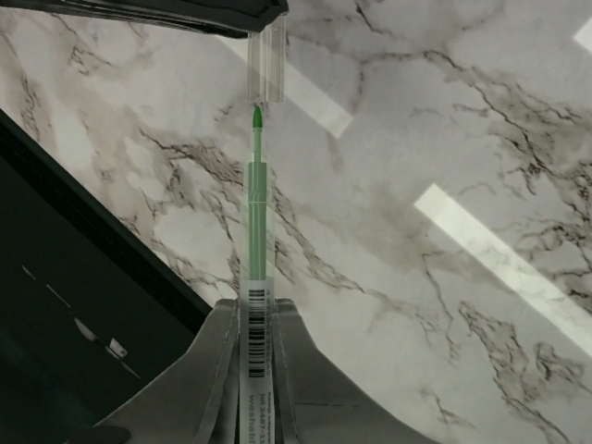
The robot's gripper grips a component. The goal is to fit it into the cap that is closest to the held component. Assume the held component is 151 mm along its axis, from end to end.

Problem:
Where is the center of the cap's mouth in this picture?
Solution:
(265, 102)
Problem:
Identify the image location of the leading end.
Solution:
(257, 105)
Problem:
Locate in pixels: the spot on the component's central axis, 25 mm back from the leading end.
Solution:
(257, 195)
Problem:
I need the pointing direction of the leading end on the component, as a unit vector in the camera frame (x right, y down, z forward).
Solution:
[0.00, -1.00, -0.03]
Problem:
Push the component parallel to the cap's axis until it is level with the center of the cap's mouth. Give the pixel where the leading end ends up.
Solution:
(257, 102)
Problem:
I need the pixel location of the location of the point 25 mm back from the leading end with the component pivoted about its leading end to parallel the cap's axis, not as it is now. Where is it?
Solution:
(256, 194)
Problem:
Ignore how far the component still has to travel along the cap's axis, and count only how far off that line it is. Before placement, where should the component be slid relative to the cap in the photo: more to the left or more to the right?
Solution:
It should be slid more to the right.
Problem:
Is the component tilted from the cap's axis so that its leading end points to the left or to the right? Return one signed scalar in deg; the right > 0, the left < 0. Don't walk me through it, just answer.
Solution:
-0.8
